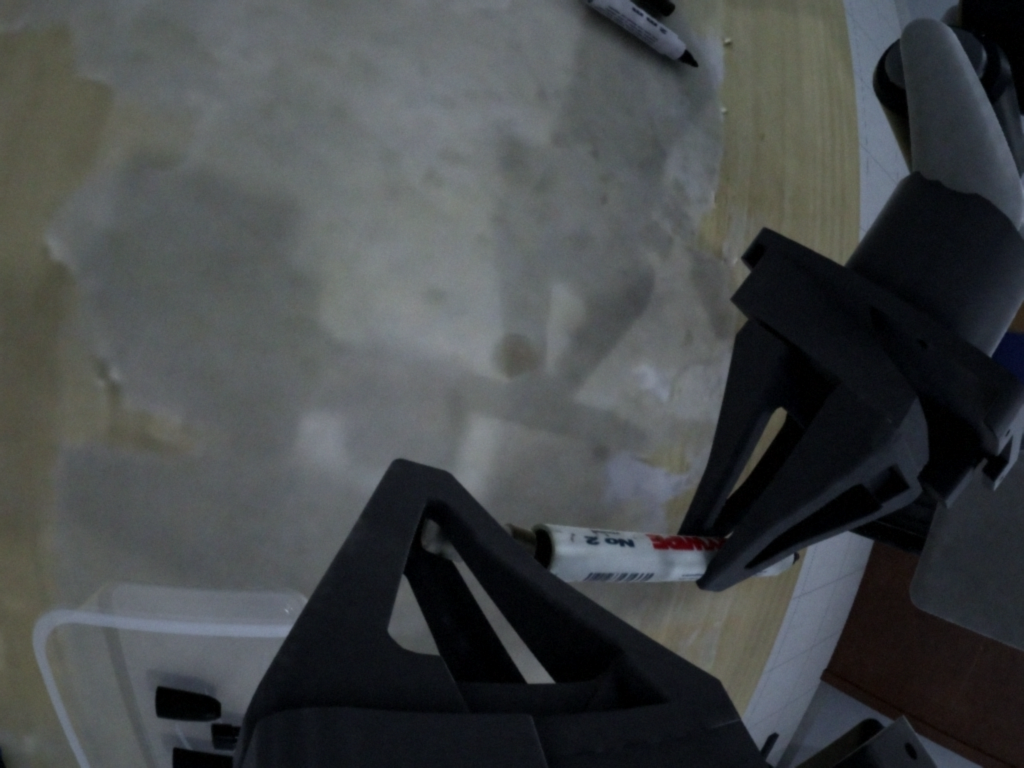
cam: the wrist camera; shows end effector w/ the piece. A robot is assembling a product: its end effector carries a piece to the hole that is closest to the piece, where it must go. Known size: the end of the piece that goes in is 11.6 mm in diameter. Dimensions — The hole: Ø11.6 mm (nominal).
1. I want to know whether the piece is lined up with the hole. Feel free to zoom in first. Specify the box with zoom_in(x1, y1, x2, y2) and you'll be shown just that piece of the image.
zoom_in(400, 460, 590, 650)
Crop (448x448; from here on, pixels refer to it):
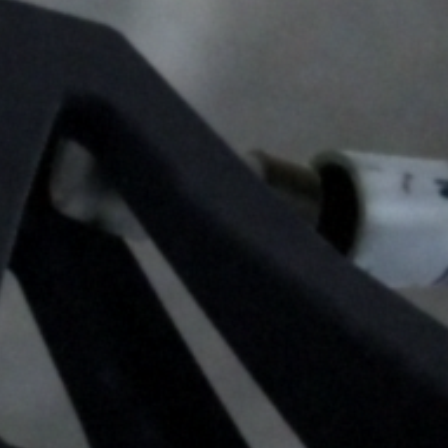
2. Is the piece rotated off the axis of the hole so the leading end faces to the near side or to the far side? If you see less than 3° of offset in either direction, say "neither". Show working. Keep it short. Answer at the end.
If it were straight, the piece would be seen about 58° from end-on
It's seen about 63° from end-on
Its rear end leans 63 - 58 = 5° to the far side, so its leading end points to the near side
Final answer: near side
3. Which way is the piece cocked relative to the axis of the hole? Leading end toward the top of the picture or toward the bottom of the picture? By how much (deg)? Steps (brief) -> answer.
Leading end at (293,218)
20 mm back along its center line: (117,161)
If it were straight, that would be at (115,201)
The difference has a component of 39.7 px toward the top of the picture
At about 10.24 px/mm, that's 39.7 / 10.24 = 3.9 mm
Its rear end leans asin(3.9 / 20) = 11° that way, so its leading end points toward the bottom of the picture
Final answer: down, 11°
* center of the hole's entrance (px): (324,217)
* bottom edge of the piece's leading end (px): (278,271)
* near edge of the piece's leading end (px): (320,219)
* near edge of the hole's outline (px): (357,219)
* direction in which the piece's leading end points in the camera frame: [0.86, 0.39, 0.31]
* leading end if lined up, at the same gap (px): (291,214)
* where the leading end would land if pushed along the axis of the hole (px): (325,220)
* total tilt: 12°
